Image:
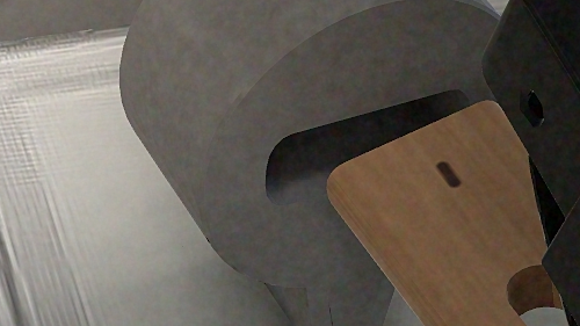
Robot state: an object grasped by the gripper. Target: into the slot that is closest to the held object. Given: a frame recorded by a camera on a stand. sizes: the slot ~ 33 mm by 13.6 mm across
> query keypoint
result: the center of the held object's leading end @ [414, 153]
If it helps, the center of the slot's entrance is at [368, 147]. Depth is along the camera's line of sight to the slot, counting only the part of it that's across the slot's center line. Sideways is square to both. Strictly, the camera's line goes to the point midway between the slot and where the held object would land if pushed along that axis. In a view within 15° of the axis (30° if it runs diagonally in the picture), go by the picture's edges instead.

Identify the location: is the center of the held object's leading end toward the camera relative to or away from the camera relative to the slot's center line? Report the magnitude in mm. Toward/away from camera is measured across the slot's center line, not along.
Toward, 3.1 mm

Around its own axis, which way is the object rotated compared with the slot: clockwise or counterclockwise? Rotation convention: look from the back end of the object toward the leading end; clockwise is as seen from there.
Counterclockwise

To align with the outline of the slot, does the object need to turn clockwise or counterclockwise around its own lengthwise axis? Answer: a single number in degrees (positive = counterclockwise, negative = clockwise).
-11

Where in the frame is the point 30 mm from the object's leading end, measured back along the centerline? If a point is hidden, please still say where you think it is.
[523, 287]

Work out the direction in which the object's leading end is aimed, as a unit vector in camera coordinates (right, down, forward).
[-0.37, -0.55, 0.75]

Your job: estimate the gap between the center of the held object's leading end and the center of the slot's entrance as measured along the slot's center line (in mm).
8.7 mm

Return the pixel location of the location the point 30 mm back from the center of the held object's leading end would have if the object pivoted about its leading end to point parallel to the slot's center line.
[522, 290]

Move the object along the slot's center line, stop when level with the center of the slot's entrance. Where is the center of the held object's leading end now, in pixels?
[385, 116]
